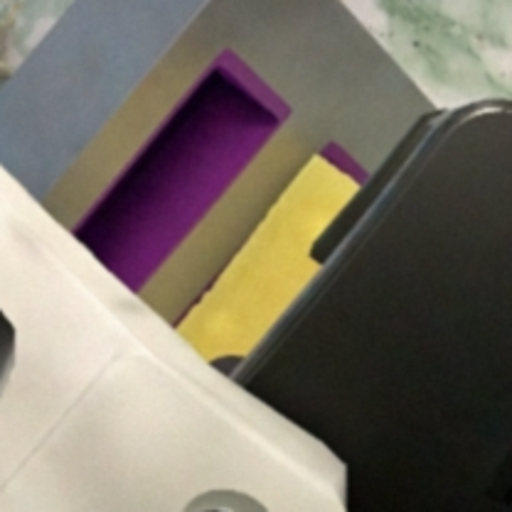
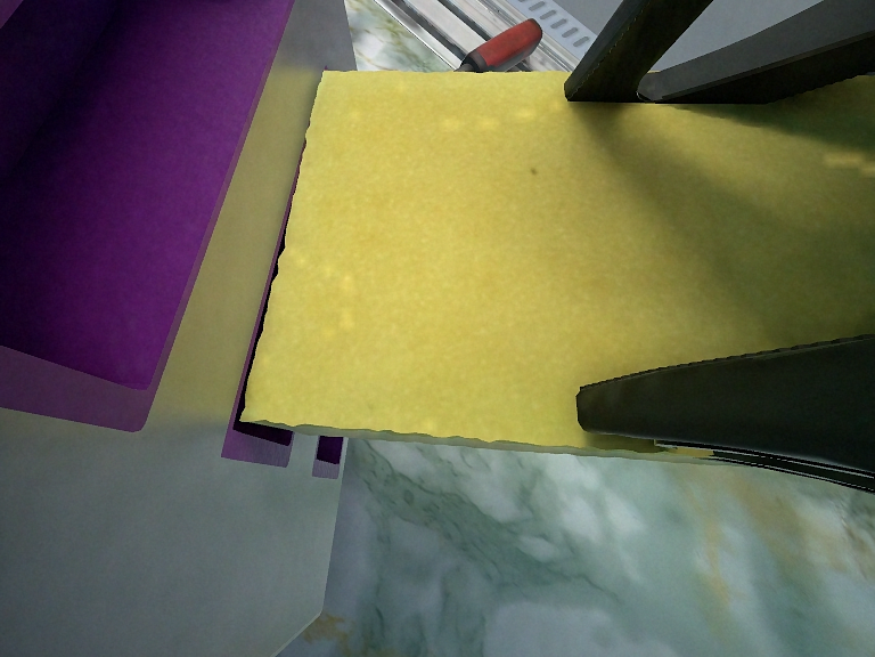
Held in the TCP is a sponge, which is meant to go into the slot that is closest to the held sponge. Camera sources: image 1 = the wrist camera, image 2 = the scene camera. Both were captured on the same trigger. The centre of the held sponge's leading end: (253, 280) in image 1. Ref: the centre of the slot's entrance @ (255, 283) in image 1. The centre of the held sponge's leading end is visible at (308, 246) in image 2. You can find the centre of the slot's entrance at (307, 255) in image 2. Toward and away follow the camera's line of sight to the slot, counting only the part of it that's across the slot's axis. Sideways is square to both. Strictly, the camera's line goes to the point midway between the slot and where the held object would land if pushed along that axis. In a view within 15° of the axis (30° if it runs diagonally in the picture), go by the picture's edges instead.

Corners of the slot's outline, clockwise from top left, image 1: (323, 153), (371, 193), (194, 394), (133, 370)
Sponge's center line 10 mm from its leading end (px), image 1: (272, 303)
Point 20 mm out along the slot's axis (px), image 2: (408, 260)
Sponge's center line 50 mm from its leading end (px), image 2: (574, 255)
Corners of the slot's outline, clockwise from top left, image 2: (324, 78), (347, 165), (289, 449), (230, 428)
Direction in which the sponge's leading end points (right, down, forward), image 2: [-1.00, -0.05, 0.08]
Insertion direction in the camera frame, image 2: [-1.00, -0.06, 0.03]
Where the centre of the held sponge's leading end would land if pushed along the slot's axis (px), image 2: (304, 246)
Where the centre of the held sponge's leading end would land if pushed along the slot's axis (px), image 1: (251, 278)
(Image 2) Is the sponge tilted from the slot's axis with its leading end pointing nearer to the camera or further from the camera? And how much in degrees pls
Further, 3°
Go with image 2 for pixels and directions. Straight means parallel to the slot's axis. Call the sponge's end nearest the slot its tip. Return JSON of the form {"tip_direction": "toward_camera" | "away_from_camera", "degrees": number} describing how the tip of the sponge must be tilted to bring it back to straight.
{"tip_direction": "toward_camera", "degrees": 3}
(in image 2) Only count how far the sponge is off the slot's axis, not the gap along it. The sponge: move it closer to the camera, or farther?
Farther
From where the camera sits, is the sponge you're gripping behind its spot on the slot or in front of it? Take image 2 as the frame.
In front
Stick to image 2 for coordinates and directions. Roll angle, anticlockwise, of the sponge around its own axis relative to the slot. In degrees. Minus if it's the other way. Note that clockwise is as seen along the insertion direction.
3
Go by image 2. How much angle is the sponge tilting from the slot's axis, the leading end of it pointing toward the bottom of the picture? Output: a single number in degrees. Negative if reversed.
1
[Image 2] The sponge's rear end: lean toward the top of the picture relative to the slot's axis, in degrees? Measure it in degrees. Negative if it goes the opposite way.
1
